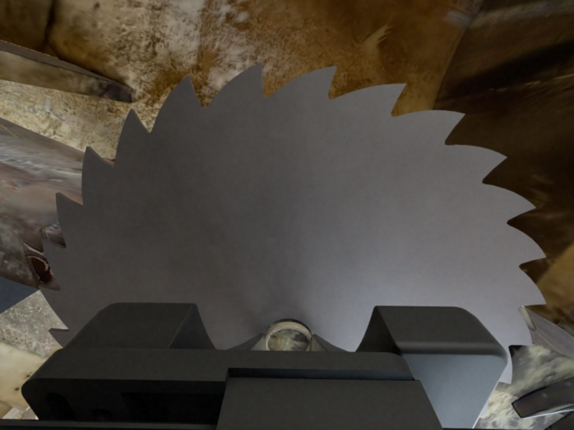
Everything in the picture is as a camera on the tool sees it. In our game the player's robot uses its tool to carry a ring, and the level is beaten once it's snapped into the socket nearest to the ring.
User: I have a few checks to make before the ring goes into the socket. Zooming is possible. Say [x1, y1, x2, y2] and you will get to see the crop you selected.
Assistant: [250, 290, 350, 390]
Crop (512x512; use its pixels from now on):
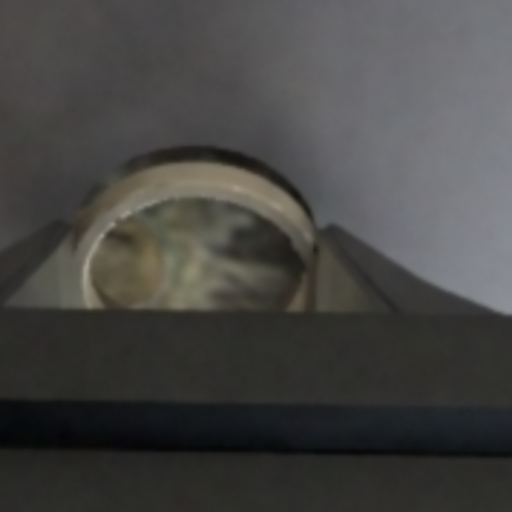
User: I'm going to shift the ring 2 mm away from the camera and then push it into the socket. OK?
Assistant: Yes. It's already straight, so go ahead.
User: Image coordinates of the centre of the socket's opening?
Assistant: (195, 246)
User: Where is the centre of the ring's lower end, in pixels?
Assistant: (195, 264)
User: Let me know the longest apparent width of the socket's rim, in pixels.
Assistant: 246 px
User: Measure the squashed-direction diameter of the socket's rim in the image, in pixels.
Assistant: 194 px
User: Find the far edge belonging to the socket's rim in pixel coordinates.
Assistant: (193, 341)
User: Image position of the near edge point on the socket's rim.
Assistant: (196, 145)
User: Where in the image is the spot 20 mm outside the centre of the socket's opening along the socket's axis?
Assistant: (193, 390)
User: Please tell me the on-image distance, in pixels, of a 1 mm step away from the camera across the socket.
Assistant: 6.4
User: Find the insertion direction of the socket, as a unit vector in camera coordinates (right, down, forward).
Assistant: [0.01, -0.31, 0.95]
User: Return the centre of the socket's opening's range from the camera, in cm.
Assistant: 17.4 cm
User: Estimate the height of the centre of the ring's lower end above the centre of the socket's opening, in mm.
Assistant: 5 mm
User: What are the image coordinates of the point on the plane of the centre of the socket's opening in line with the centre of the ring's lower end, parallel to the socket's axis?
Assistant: (195, 233)
